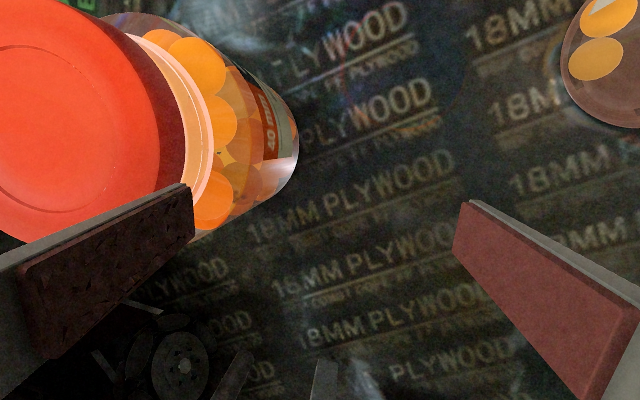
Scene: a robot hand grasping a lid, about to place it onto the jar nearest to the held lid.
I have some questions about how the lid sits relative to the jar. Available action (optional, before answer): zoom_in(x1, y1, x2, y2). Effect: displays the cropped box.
zoom_in(0, 0, 380, 380)
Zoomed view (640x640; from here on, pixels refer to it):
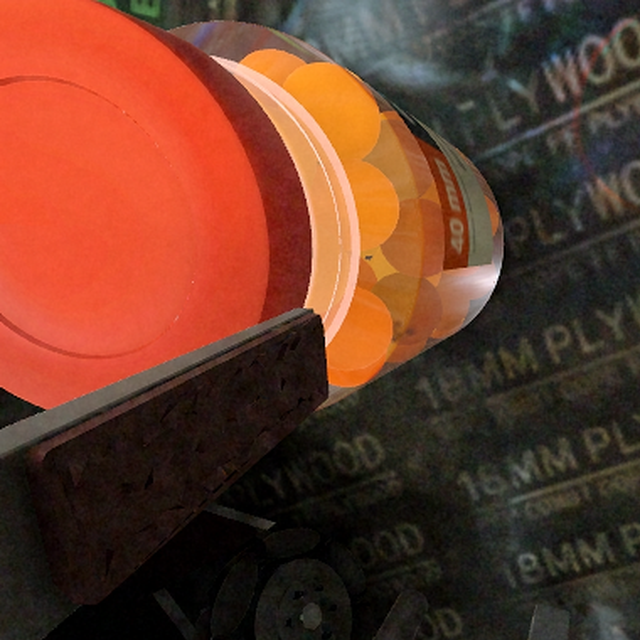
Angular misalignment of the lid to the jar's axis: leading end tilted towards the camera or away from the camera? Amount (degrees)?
3.7° away
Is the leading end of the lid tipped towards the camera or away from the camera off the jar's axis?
Away
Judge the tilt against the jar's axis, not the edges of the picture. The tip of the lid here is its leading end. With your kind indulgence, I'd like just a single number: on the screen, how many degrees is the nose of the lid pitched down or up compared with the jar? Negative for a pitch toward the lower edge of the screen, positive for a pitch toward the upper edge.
+2.4°
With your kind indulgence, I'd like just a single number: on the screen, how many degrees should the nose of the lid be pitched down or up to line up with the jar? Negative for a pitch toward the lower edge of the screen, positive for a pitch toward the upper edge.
-2.4°
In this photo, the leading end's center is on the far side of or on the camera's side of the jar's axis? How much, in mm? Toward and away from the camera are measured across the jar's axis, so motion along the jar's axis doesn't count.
1.8 mm to the far side
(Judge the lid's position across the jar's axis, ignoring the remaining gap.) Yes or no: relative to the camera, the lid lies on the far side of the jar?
Yes
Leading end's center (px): [130, 227]
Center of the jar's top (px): [157, 232]
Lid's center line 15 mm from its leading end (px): [84, 227]
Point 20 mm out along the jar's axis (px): [97, 230]
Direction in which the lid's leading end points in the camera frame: [0.06, -0.23, 0.97]
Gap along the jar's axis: 7.7 mm
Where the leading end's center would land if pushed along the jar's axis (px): [152, 228]
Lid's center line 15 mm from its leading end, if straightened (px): [81, 225]
